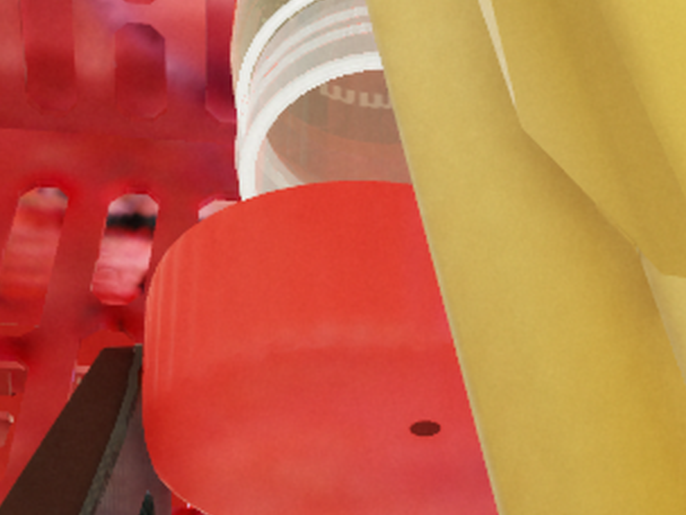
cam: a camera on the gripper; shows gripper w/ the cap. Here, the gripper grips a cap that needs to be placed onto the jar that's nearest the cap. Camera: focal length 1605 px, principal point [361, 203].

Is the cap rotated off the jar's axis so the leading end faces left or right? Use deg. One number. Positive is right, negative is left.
-1
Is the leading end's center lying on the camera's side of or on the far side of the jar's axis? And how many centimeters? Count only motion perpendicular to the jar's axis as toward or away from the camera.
camera's side, 0.02 cm
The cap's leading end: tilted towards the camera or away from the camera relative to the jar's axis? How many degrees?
towards, 14°
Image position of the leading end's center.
[357, 310]
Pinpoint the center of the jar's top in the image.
[390, 185]
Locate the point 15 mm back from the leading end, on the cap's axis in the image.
[357, 439]
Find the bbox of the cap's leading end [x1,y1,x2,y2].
[147, 178, 565, 418]
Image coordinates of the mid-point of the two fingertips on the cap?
[360, 378]
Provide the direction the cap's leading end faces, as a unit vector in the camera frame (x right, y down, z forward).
[0.00, -0.79, 0.62]
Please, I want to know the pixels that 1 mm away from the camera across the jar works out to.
7.1
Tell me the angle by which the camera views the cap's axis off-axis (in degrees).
56°
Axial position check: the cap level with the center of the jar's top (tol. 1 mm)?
no
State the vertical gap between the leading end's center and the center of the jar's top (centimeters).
2.17 cm
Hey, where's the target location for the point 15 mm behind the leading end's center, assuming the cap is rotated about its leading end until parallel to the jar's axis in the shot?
[355, 415]
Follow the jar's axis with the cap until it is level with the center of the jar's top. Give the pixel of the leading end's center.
[359, 183]
